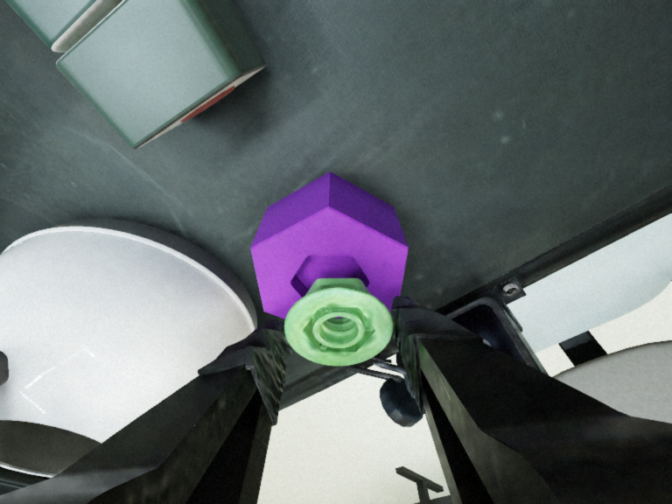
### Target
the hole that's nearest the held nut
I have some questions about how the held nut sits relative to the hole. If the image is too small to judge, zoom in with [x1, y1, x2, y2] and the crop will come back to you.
[240, 170, 440, 370]
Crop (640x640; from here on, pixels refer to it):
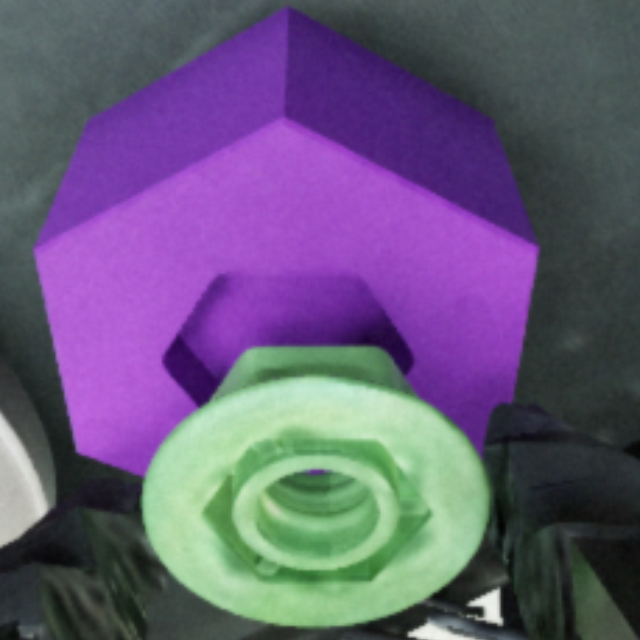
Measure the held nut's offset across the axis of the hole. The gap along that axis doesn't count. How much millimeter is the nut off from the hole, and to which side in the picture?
3.0 mm to the right
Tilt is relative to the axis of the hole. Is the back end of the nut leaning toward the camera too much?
Yes
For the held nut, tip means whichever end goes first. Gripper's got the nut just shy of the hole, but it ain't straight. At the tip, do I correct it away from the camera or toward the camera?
Toward
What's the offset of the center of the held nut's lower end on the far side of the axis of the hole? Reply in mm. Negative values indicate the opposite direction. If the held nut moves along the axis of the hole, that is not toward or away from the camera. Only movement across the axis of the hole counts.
+0.8
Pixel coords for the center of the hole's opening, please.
(288, 361)
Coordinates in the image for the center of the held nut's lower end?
(314, 430)
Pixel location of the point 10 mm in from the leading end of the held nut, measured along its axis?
(315, 498)
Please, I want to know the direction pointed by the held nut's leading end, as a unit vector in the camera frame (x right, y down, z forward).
[-0.01, -0.53, 0.85]
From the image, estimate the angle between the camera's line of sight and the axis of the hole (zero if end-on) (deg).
42
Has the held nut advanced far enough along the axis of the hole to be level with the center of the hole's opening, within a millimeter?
No
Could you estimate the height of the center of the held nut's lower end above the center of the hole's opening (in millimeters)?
10.3
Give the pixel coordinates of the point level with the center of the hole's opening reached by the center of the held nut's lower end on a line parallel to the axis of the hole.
(313, 366)
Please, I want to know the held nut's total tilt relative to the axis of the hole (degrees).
3
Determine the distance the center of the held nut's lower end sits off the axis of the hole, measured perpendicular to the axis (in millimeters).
3.1
